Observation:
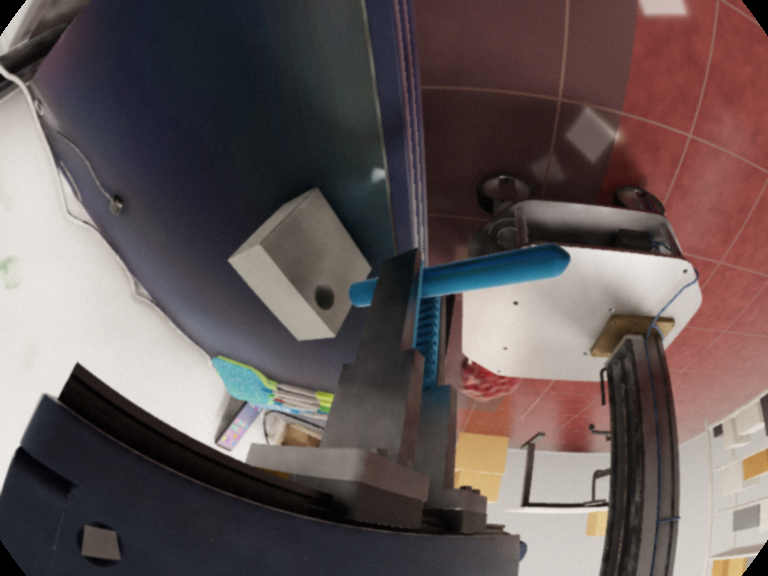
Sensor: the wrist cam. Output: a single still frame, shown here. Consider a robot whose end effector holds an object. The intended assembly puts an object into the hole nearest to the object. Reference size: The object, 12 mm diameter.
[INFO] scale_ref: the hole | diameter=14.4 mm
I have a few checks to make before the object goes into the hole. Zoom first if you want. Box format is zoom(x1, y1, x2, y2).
zoom(290, 230, 390, 330)
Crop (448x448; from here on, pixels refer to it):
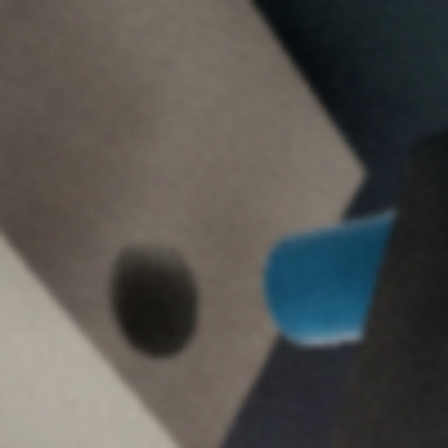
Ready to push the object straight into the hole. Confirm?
Not yet. Swing the object's tail end 4° away from the viewer, pivoting on its leading end. Move the object 2.5 mm toward the top of the picture. Then guide it straight in.
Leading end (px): (301, 289)
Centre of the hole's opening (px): (155, 297)
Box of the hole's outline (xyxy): [109, 235, 198, 358]
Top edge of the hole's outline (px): (142, 235)
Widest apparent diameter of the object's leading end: 113 px
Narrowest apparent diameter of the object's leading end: 76 px
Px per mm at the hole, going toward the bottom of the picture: 8.7
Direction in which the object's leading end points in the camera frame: [-0.78, 0.14, 0.61]
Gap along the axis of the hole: 21.2 mm
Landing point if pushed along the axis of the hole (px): (160, 318)
